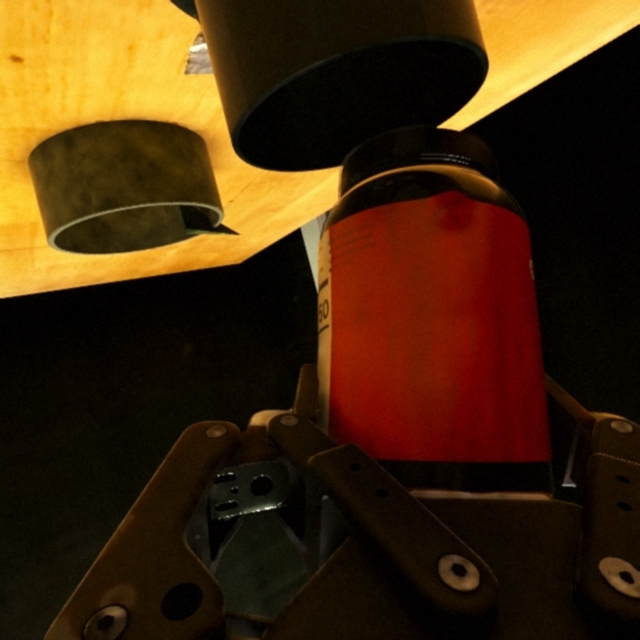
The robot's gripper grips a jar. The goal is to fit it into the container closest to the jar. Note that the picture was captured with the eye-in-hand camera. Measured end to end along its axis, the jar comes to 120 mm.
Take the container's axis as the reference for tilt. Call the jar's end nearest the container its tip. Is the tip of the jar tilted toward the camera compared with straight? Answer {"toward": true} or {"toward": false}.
{"toward": false}
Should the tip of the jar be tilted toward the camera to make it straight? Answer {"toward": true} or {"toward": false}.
{"toward": true}
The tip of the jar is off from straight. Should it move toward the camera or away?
toward
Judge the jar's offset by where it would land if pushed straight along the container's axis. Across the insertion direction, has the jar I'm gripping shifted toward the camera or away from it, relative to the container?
It has shifted away from the camera.
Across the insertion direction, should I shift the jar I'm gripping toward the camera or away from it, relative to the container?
I should shift it toward the camera.
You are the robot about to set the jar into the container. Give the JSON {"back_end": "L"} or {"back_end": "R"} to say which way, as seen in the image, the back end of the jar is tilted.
{"back_end": "L"}
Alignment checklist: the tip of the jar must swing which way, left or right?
left
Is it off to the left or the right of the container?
right
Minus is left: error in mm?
13.9 mm
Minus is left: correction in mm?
-13.9 mm
